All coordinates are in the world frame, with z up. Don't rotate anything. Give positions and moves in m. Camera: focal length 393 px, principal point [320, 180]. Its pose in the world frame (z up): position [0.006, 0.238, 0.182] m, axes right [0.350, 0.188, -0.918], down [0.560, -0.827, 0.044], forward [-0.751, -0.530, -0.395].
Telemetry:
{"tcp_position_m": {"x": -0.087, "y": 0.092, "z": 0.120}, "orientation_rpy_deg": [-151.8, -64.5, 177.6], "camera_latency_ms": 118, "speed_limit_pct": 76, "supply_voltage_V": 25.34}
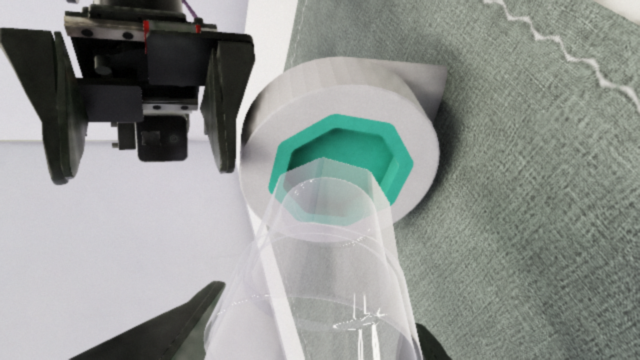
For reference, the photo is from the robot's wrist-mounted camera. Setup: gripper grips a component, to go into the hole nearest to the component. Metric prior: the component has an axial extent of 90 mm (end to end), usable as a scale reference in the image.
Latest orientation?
[-151.8, -64.5, 177.6]

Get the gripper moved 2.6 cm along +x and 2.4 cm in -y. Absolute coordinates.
{"x": -0.061, "y": 0.068, "z": 0.120}

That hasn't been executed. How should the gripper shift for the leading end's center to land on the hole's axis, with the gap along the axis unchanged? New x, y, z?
{"x": -0.085, "y": 0.092, "z": 0.109}
